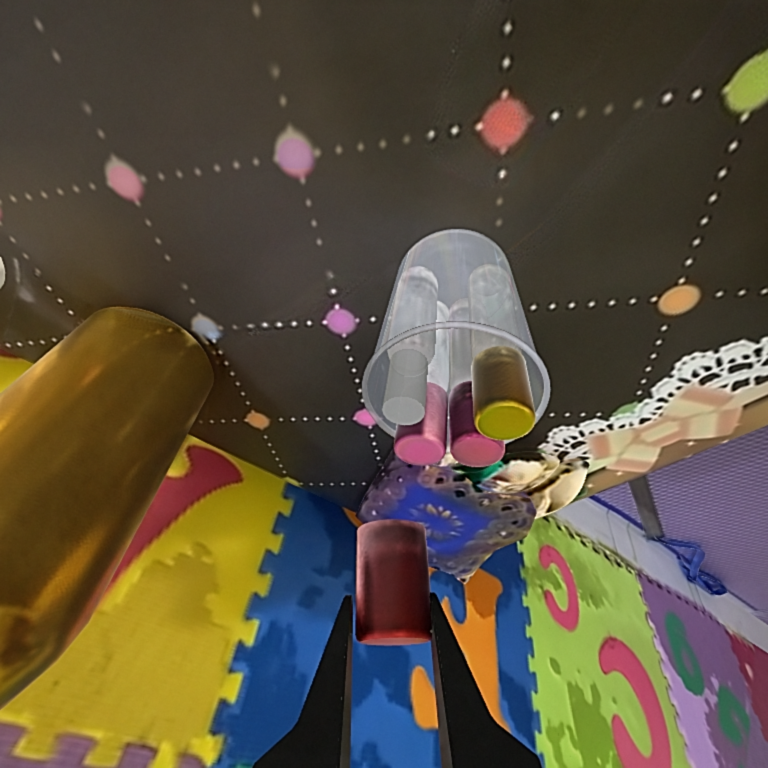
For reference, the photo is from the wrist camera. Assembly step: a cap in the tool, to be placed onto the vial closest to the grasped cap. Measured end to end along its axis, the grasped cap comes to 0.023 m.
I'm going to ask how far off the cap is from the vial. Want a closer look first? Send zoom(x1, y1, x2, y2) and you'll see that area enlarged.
zoom(170, 320, 570, 720)
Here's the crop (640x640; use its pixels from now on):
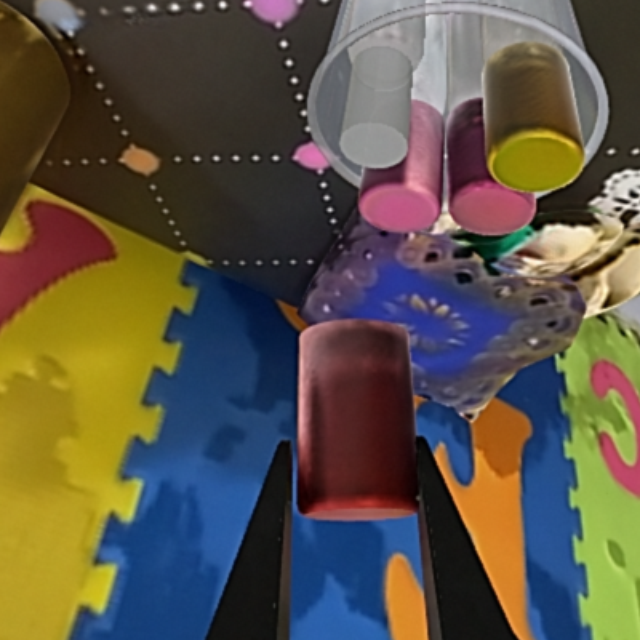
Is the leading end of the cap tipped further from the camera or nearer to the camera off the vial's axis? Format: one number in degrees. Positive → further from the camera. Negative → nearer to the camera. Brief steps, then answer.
If it were straight, the cap would be seen about 64° from end-on
It's seen about 72° from end-on
Its rear end leans 72 - 64 = 8° further from the camera, so its leading end points nearer to the camera
Answer: -8
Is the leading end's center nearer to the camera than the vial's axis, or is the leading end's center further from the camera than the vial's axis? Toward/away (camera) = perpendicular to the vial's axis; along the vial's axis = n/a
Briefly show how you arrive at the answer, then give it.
Leading end at (354, 337), vial at (373, 146)
Gap along the axis ≈ 33.5 mm
Pushed straight on, it lands at (372, 169)
Its miss has a component of 23.1 px further from the camera
Scale that way ≈ 3.49 px/mm
Offset = 23.1 / 3.49 = 6.6 mm
Answer: further
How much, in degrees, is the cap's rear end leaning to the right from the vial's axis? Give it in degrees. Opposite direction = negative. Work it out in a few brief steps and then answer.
Leading end at (354, 337)
20 mm back along its center line: (358, 485)
If it were straight, that would be at (338, 480)
The difference has a component of 21.4 px to the right
At about 7.47 px/mm, that's 21.4 / 7.47 = 2.9 mm
Its rear end leans asin(2.9 / 20) = 8° that way, so its leading end points to the left
Answer: 8
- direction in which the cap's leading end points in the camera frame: [-0.02, -0.79, 0.61]
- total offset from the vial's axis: 6.6 mm
